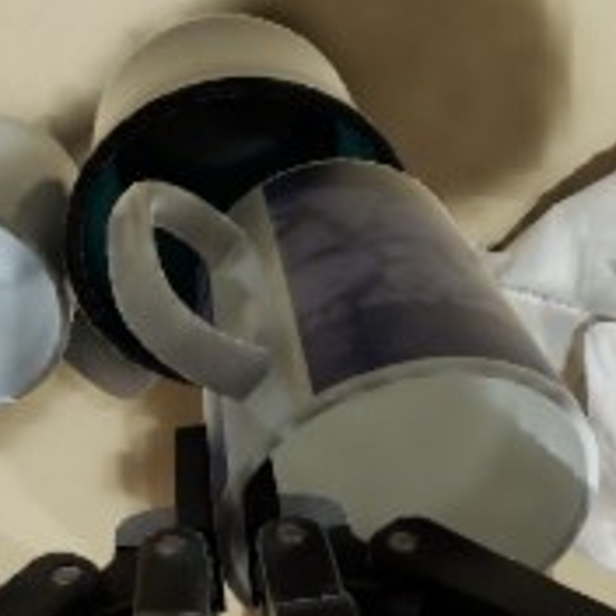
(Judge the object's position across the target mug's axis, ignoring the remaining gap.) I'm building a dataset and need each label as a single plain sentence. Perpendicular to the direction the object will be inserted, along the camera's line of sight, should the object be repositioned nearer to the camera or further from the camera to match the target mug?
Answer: It should be repositioned nearer to the camera.
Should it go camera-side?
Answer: Yes.
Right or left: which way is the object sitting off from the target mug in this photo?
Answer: right
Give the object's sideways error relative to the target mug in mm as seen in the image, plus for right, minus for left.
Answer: +21.9 mm
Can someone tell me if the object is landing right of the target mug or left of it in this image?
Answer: It's landing right of it.
